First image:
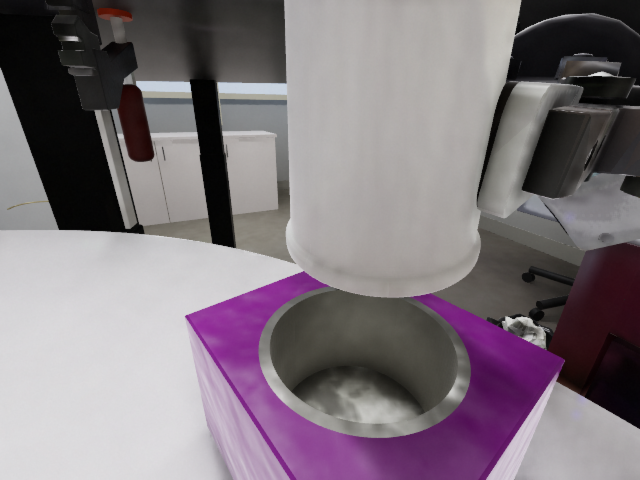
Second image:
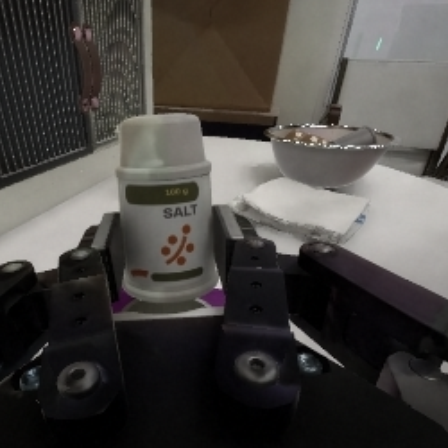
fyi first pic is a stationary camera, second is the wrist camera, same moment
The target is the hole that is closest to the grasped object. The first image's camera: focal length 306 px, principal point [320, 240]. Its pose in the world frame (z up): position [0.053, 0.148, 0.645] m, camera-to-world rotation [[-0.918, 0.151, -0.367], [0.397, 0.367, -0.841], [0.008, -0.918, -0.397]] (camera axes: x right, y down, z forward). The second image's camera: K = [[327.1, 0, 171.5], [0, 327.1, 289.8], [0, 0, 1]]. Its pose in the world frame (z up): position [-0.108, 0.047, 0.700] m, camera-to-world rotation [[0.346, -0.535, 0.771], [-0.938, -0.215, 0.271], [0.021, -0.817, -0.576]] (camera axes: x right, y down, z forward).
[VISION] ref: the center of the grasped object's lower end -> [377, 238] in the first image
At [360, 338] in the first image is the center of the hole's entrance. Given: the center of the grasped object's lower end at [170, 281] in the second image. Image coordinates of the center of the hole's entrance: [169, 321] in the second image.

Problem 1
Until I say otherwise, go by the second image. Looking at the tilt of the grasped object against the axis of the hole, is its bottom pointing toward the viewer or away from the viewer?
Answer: toward

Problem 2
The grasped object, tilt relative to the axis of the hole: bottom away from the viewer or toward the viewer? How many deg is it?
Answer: toward, 9°

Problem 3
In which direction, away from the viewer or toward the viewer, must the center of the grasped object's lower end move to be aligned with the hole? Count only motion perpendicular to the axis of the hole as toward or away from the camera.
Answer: away

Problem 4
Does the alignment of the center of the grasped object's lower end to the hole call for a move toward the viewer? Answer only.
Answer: no
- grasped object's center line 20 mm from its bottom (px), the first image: [382, 159]
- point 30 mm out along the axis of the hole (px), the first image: [368, 238]
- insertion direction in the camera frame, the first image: [-0.01, 0.92, 0.40]
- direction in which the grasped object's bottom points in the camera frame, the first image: [0.05, 0.84, 0.54]
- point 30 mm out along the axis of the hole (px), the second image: [170, 273]
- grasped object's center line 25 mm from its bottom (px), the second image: [167, 228]
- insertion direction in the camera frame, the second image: [-0.02, 0.82, 0.58]
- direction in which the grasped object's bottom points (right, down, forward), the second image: [0.05, 0.89, 0.44]
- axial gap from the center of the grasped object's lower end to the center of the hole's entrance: 28.6 mm
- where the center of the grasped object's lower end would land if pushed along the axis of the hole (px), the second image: [169, 327]
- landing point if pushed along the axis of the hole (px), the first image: [369, 330]

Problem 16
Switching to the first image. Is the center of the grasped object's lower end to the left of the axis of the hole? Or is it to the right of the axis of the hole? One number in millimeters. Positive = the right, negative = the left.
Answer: +2.3
